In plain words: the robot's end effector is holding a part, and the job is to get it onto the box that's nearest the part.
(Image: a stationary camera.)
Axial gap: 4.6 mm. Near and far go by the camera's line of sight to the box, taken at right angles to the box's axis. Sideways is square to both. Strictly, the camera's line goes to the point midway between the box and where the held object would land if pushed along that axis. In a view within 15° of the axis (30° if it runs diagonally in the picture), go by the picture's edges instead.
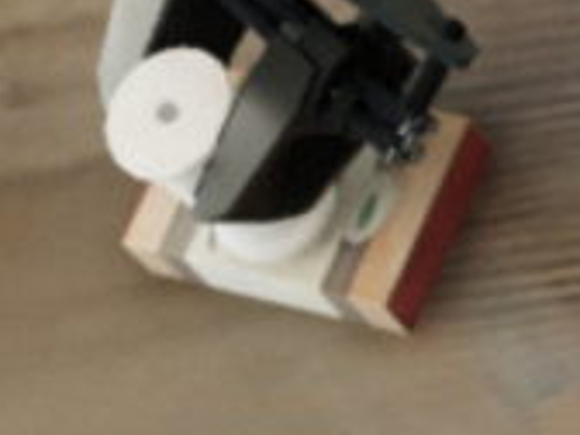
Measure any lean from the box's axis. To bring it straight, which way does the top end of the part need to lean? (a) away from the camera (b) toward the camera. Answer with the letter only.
a
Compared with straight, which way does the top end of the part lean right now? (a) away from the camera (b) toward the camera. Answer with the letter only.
b
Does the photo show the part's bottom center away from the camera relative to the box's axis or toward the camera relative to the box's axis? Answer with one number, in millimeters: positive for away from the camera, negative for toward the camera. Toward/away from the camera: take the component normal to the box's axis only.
-5
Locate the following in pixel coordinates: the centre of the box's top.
(290, 179)
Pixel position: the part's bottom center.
(275, 200)
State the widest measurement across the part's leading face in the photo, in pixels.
136 px
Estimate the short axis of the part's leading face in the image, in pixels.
108 px
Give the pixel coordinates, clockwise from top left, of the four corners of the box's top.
(204, 62), (469, 114), (383, 306), (116, 243)
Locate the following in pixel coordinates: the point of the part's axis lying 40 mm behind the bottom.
(188, 128)
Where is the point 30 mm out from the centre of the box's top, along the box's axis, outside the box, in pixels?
(230, 114)
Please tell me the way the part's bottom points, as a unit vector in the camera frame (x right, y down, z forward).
[0.39, 0.40, 0.83]
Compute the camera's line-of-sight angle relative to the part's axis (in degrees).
37 degrees
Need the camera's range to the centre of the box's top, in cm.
74.2 cm
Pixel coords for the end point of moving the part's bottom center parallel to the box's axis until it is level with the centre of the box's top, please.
(284, 209)
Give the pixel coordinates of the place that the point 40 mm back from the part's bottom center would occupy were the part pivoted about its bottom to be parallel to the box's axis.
(193, 112)
